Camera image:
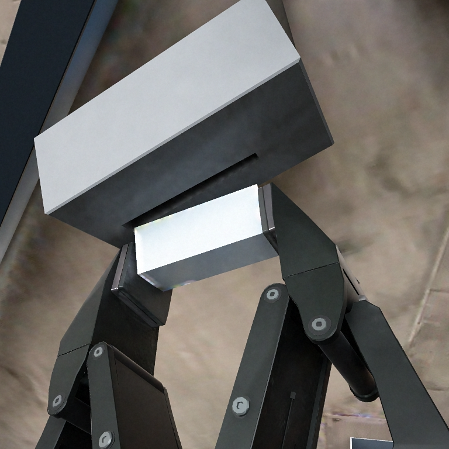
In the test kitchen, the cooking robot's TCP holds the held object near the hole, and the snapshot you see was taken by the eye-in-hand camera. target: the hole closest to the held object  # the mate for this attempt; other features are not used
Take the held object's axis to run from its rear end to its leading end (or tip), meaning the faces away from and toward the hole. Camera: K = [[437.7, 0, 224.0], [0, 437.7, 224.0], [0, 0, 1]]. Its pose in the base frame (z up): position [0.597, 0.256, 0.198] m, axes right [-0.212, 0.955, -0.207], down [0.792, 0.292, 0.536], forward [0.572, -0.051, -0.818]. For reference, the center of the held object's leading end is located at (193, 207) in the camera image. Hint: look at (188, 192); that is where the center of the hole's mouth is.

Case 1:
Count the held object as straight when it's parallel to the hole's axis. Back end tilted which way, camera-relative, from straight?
Toward the camera.

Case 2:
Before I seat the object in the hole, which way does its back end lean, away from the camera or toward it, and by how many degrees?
Toward the camera, by 2.1 degrees.

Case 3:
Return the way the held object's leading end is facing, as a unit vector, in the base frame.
[-0.36, -0.39, -0.85]

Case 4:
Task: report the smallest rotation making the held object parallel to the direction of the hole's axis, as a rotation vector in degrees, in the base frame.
[-10, -1, 5]

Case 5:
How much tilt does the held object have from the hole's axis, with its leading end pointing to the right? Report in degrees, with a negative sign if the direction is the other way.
11.2

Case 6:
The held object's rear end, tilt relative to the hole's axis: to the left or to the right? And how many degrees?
left, 11.2 degrees

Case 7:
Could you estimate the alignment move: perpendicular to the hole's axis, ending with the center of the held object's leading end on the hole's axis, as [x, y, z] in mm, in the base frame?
[-1.4, -0.1, 0.7]
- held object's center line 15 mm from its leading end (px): (196, 245)
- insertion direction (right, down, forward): [-0.31, -0.82, 0.48]
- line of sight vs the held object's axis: 56.7 degrees
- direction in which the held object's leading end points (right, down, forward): [-0.12, -0.85, 0.51]
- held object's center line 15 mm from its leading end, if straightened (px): (206, 244)
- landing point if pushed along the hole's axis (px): (189, 195)
